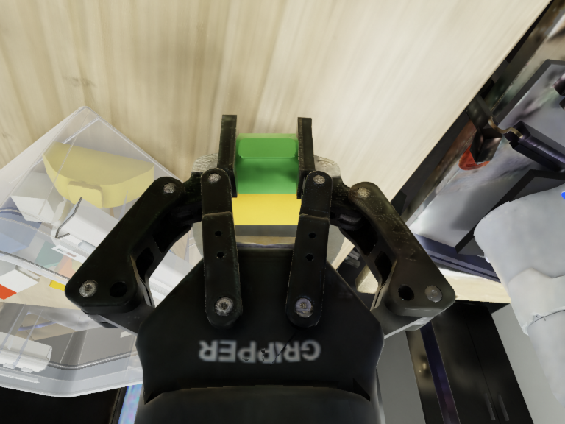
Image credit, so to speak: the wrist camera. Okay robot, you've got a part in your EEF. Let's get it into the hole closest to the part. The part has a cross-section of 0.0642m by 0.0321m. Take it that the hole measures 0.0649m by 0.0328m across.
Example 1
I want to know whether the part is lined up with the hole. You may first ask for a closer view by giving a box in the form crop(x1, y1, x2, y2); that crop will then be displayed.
crop(180, 120, 360, 300)
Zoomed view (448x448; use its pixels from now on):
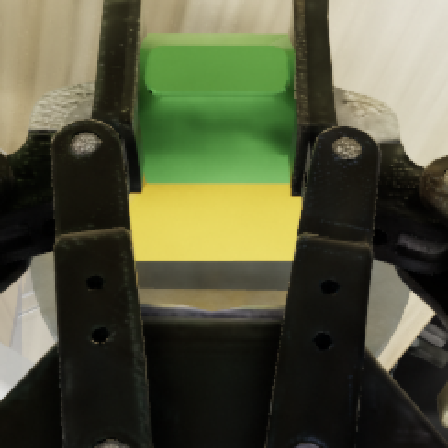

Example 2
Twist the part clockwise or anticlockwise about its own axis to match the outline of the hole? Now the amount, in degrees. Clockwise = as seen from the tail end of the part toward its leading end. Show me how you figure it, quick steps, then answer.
Across its leading end, its midline runs from (105, 207) to (338, 206)
Matched to the hole, that would run from (105, 205) to (338, 208)
So it's rolled about 1° anticlockwise
Final answer: clockwise, 1°

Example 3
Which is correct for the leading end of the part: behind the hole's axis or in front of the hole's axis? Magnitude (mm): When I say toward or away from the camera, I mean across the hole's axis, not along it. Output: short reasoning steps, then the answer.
Leading end at (222, 206), hole at (223, 235)
Gap along the axis ≈ 14.8 mm
Pushed straight in, it lands at (222, 226)
Its miss has a component of 9.2 px away from the viewer
Scale that way ≈ 3.19 px/mm
Offset = 9.2 / 3.19 = 2.9 mm
Final answer: behind, 2.9 mm
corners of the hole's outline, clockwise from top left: (115, 182), (333, 186), (337, 291), (107, 288)
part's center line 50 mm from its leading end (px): (218, 117)
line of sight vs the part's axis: 23°
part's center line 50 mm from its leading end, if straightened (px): (221, 118)
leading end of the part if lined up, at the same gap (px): (223, 216)
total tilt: 1°
